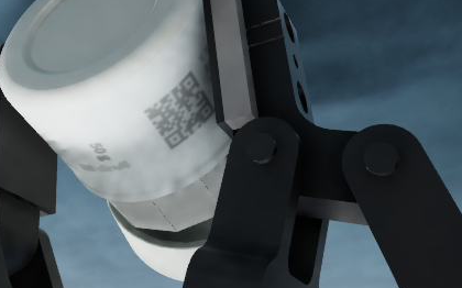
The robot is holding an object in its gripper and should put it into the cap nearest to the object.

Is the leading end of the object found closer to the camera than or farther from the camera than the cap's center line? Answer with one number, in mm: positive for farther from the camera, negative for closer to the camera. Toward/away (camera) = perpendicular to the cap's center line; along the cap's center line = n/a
-2

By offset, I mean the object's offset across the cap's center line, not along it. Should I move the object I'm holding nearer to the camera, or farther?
I should move it farther.

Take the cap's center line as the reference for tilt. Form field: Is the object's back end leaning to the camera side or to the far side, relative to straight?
The back end leans 6.6° to the far side.

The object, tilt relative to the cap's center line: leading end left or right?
Right

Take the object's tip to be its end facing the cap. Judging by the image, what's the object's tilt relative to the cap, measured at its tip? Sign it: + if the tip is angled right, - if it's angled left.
6.9°
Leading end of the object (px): (186, 152)
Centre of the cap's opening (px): (194, 161)
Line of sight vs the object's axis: 46.3°
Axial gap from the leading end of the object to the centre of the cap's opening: 7 mm
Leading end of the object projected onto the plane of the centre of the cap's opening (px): (193, 167)
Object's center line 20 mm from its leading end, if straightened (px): (163, 104)
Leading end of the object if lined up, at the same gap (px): (187, 146)
